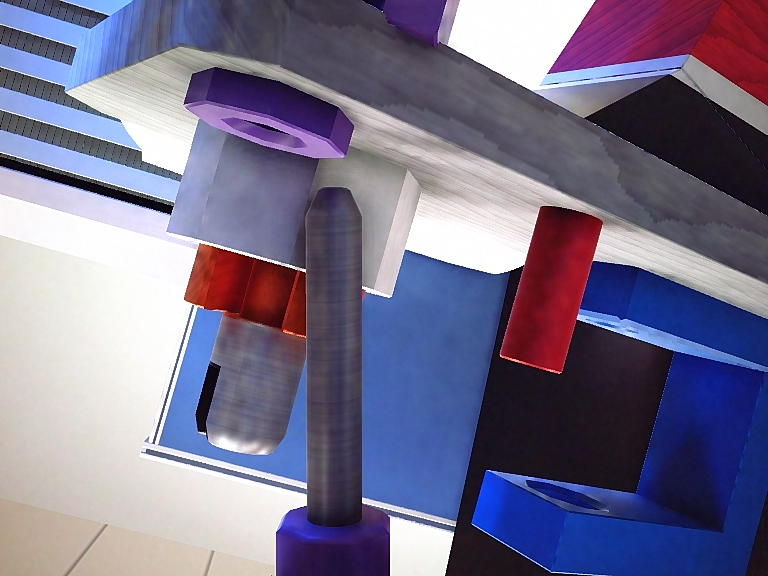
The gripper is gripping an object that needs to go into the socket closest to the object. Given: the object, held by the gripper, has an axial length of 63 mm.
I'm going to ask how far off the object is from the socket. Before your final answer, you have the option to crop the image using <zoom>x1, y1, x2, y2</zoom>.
<zoom>140, 60, 490, 410</zoom>
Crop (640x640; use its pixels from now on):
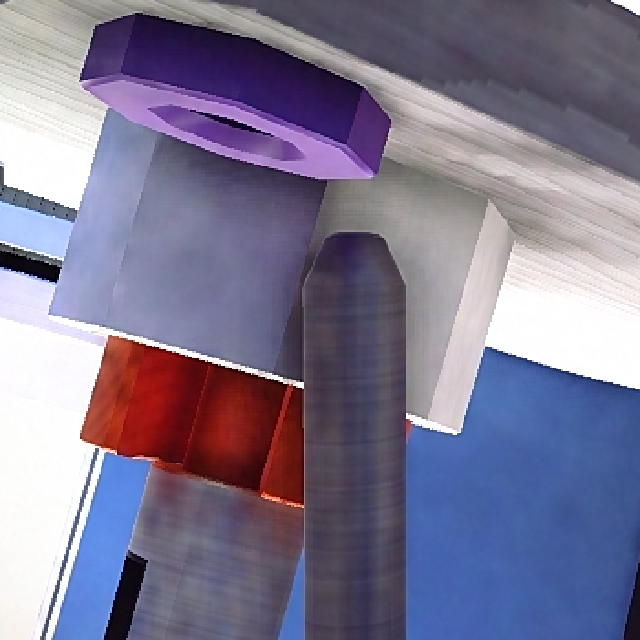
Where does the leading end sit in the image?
(354, 234)
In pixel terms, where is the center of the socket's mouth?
(229, 133)
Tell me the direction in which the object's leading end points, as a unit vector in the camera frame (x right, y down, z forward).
[0.00, -1.00, -0.06]
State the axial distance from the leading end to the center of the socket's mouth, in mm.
3.3 mm
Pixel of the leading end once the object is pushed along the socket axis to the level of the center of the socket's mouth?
(367, 187)
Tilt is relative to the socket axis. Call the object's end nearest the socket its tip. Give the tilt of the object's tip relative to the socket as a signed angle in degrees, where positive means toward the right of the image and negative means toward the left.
-16°
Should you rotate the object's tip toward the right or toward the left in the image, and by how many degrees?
Toward the right, 16°
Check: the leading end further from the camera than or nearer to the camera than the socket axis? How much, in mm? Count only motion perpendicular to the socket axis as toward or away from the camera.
further, 4.2 mm
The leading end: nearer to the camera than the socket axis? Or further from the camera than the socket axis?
further
